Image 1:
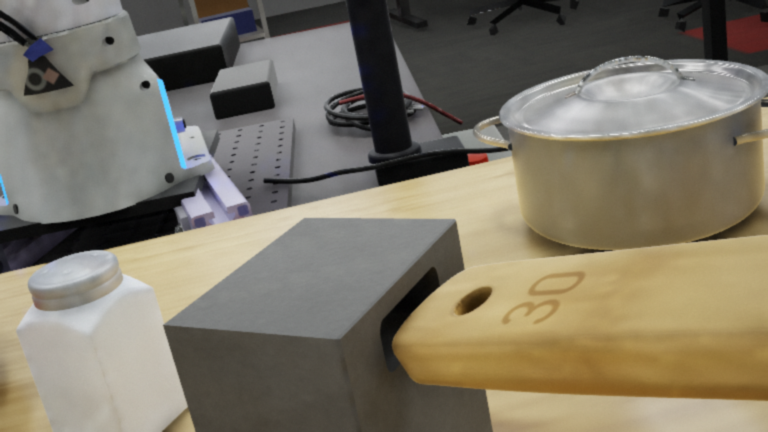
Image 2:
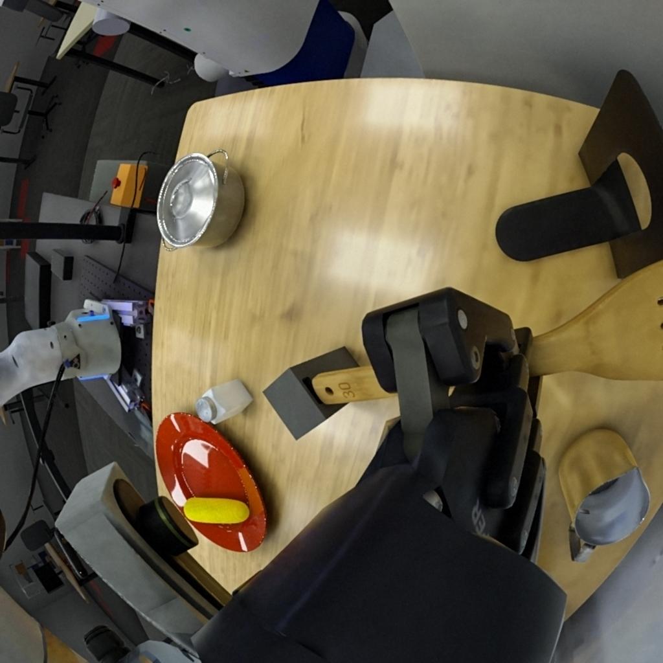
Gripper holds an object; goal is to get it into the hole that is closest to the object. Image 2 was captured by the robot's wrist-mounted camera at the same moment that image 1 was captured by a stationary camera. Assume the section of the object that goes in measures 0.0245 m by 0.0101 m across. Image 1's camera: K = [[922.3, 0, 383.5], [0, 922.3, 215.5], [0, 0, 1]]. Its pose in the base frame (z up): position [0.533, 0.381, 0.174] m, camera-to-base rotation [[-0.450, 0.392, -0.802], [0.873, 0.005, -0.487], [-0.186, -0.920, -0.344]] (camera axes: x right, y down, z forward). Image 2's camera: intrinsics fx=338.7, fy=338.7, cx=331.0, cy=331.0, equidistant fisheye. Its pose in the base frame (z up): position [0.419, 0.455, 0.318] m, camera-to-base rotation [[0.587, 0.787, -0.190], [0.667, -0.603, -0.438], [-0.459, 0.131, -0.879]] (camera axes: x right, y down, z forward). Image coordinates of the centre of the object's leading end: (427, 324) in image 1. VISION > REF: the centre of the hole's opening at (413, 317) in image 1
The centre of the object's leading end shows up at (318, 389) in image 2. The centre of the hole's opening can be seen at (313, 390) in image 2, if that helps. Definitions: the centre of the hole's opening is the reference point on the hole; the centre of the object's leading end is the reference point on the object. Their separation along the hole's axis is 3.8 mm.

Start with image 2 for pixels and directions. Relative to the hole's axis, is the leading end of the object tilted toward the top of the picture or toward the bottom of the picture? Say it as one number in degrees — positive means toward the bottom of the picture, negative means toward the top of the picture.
-20
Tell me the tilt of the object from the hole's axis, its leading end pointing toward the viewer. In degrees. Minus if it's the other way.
-19
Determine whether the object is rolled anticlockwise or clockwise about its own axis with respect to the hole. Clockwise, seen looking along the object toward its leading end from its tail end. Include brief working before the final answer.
Across its leading end, its midline runs from (313, 381) to (322, 397)
Matched to the hole, that would run from (315, 380) to (321, 398)
So it's rolled about 11° anticlockwise
Answer: anticlockwise
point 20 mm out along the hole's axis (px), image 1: (512, 324)
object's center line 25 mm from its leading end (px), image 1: (518, 323)
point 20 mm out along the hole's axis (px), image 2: (330, 377)
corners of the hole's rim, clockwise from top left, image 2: (301, 379), (308, 376), (326, 401), (319, 405)
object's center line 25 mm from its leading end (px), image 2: (340, 386)
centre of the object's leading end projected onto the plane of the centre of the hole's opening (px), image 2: (315, 392)
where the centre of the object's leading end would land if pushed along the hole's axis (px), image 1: (409, 322)
